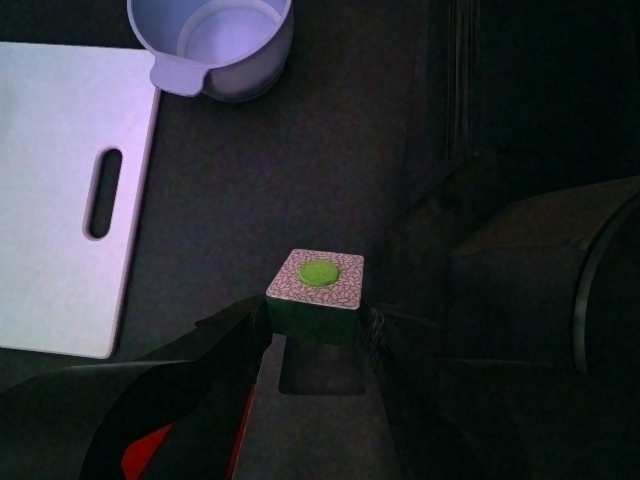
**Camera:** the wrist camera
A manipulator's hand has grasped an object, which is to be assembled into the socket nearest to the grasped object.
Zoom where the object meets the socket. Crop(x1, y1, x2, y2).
crop(210, 230, 420, 440)
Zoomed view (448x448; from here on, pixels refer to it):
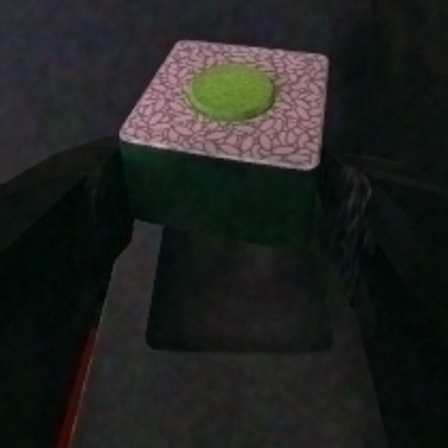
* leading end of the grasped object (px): [235, 167]
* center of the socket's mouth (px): [239, 261]
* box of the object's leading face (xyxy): [124, 106, 322, 256]
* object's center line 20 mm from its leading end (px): [235, 96]
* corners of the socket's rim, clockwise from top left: [168, 194], [311, 194], [337, 353], [141, 352]
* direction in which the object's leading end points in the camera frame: [0.01, 0.89, 0.47]
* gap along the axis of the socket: 29 mm
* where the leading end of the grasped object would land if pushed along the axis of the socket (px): [237, 249]
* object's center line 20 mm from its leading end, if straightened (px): [233, 97]
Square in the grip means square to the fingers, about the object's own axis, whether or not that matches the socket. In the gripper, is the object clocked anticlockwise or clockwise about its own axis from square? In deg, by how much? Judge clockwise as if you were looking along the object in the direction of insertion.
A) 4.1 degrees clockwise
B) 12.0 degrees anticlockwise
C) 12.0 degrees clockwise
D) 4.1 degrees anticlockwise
C
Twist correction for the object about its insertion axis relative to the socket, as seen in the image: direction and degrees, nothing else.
counterclockwise 11.4°
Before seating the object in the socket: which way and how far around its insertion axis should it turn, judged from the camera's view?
counterclockwise 11.4°
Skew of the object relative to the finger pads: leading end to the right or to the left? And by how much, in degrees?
right, 0.2 degrees
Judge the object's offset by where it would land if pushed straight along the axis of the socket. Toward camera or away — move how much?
3 mm toward the camera.
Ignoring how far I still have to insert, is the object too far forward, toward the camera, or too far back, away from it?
It's too far back.
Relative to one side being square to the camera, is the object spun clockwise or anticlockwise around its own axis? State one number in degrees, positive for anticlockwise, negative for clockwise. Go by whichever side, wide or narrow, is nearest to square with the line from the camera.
-12.4
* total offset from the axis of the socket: 3 mm
